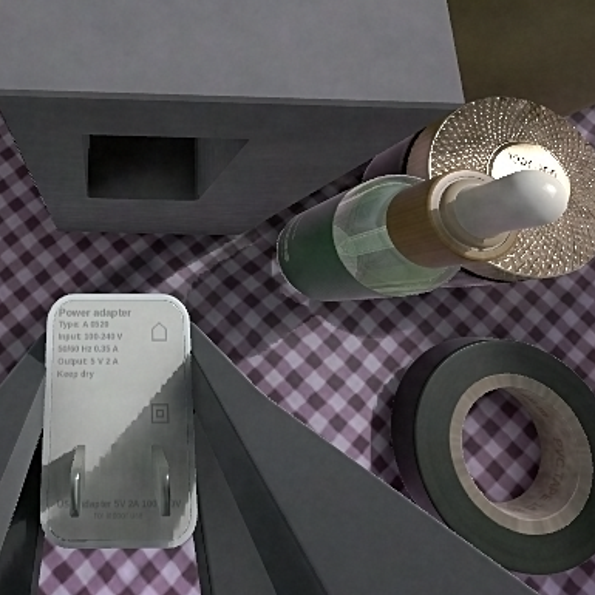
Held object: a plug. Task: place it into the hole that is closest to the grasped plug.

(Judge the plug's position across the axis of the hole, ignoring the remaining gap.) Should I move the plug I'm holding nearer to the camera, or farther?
I should move it nearer.
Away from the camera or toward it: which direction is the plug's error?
Away from the camera.
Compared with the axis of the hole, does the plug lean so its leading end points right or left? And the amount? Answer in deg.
left, 1.1 degrees
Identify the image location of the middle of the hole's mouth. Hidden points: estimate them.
(151, 174)
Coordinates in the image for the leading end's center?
(116, 299)
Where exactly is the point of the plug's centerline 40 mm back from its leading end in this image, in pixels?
(116, 501)
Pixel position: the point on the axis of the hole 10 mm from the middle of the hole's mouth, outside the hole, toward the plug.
(151, 223)
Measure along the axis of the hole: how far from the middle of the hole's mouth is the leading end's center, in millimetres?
24.3 mm
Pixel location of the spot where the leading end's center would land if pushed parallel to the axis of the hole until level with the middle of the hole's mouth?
(118, 194)
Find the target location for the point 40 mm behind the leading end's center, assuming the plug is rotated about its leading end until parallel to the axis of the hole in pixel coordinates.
(113, 500)
